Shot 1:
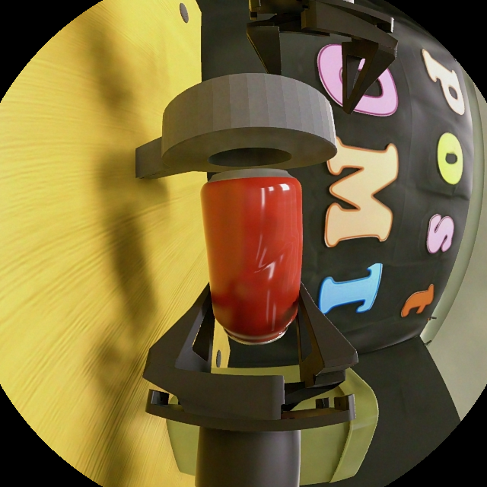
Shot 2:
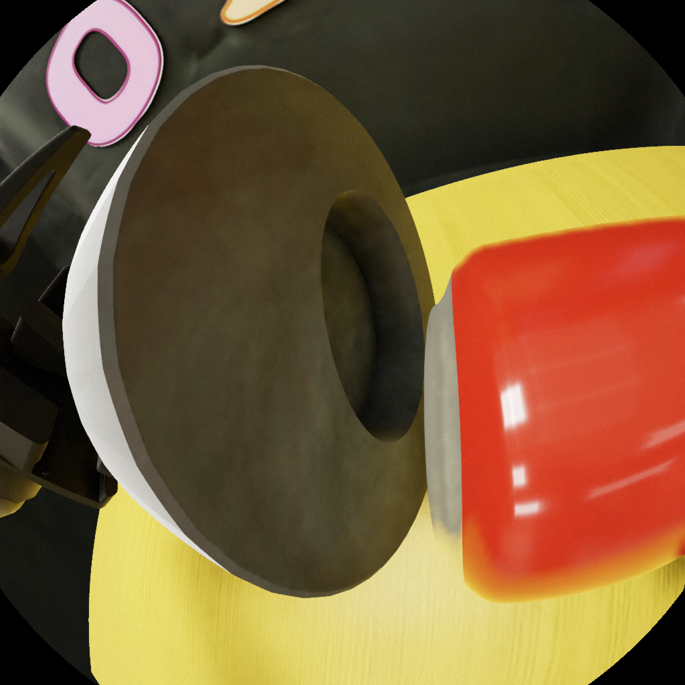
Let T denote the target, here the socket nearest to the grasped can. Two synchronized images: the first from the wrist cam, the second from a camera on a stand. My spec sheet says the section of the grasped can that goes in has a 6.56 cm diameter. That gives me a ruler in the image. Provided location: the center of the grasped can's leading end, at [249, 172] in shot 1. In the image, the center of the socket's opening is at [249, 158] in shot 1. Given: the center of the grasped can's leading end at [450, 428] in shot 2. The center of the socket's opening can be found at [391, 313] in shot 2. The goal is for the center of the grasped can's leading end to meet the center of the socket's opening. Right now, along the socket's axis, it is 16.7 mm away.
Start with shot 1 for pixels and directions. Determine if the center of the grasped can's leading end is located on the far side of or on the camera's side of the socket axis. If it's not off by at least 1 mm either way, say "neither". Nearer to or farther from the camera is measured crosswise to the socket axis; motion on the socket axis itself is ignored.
camera's side
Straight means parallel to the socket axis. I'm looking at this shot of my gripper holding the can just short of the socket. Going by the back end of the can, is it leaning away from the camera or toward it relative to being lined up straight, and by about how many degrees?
Away from the camera, 3°
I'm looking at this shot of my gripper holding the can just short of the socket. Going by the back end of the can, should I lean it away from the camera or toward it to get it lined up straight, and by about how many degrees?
Toward the camera, 3°
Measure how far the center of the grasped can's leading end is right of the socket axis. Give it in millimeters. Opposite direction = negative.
-0.6
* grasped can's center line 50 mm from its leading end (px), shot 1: [253, 247]
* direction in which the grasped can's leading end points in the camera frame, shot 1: [-0.05, -0.97, -0.26]
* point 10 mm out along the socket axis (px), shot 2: [427, 307]
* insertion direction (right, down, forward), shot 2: [-0.86, 0.11, 0.49]
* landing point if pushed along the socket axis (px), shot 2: [374, 428]
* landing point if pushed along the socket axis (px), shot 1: [248, 148]
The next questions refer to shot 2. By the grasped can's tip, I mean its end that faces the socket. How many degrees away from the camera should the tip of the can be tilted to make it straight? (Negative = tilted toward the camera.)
2°
